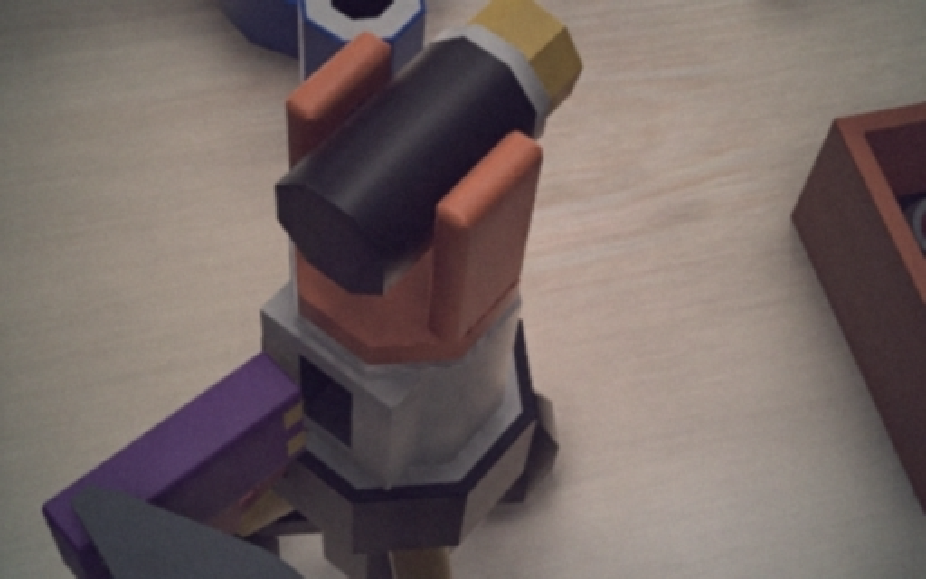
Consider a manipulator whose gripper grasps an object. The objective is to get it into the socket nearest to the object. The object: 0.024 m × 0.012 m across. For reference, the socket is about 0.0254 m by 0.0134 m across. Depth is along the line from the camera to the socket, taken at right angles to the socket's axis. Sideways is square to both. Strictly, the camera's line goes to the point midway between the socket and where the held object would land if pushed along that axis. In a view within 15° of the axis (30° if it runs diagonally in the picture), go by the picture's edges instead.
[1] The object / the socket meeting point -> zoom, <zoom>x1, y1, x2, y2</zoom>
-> <zoom>40, 179, 440, 579</zoom>
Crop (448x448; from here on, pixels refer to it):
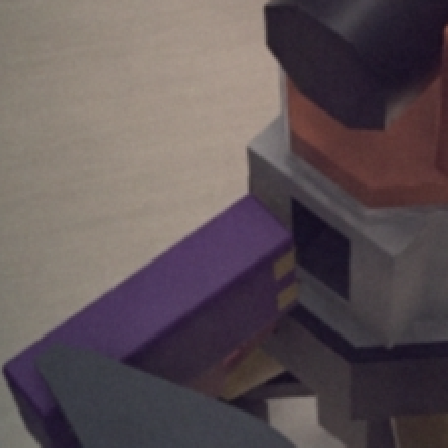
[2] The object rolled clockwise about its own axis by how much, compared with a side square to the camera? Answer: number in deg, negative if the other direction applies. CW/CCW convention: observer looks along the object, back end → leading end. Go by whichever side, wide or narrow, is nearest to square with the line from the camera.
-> -25
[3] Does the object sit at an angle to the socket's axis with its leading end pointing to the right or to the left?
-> Right
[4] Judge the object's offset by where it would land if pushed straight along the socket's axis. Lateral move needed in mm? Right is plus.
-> 5.7 mm
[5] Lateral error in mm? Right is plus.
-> -5.7 mm
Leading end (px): (277, 247)
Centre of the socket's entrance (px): (320, 251)
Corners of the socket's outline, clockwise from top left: (288, 192), (350, 239), (350, 306), (292, 262)
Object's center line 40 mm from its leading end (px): (80, 389)
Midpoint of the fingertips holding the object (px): (57, 386)
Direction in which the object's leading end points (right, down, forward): [0.74, -0.54, 0.40]
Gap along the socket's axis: 4.7 mm
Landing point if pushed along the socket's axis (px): (295, 228)
